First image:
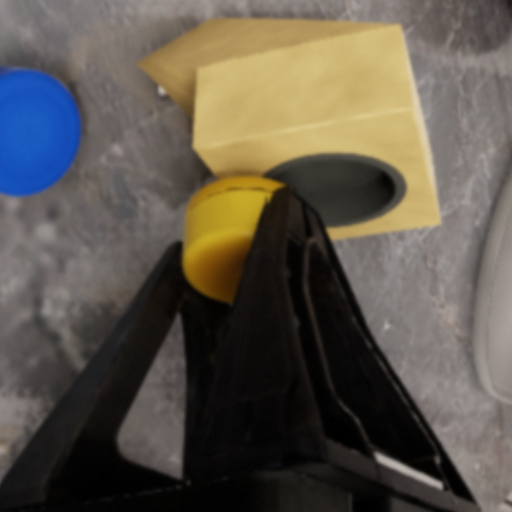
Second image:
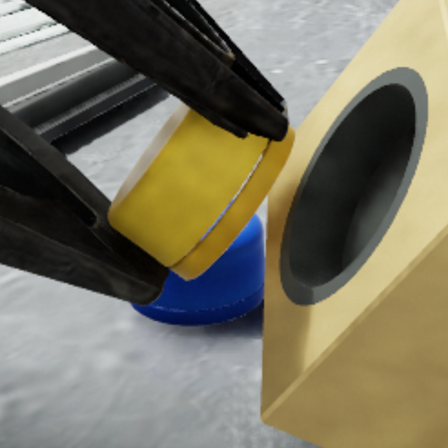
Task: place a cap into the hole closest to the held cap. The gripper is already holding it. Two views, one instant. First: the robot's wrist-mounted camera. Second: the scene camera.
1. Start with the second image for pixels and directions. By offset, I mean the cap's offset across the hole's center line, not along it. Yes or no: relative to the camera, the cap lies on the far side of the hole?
Yes
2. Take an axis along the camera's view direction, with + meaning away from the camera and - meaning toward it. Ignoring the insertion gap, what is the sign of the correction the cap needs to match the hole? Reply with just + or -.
-
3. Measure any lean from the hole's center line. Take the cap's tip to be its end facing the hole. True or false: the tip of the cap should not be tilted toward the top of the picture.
False
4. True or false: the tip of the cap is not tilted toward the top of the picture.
True
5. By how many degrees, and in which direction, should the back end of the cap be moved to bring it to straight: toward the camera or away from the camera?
7°, toward the camera
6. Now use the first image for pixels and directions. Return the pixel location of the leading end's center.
[247, 217]
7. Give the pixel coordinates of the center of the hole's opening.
[330, 193]
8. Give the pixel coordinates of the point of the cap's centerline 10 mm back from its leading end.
[246, 250]
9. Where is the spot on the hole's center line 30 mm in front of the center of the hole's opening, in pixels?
[335, 305]
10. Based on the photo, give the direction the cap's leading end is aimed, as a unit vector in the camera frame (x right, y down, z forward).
[0.00, -0.82, 0.58]
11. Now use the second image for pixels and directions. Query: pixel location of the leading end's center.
[240, 203]
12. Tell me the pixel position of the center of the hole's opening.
[348, 183]
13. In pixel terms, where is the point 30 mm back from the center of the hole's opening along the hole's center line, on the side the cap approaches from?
[171, 95]
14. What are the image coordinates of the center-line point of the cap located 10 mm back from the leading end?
[190, 168]
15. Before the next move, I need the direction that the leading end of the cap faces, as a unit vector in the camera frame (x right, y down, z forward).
[0.80, 0.58, 0.16]
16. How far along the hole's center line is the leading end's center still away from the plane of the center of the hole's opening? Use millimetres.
8.0 mm
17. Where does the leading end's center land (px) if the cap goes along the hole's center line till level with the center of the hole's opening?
[281, 223]
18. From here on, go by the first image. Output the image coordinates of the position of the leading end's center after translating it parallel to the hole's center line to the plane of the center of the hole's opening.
[247, 189]
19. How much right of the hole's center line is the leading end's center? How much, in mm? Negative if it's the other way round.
-20.8
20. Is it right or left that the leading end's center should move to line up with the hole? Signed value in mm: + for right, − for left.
20.8
